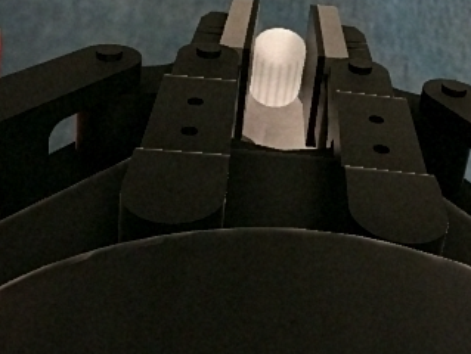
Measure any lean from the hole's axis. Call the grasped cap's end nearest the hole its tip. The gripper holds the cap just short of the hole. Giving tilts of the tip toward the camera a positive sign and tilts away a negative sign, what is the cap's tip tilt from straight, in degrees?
-6.3°
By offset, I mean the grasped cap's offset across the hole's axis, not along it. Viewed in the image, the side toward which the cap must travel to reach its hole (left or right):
Left
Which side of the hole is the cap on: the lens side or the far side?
the lens side
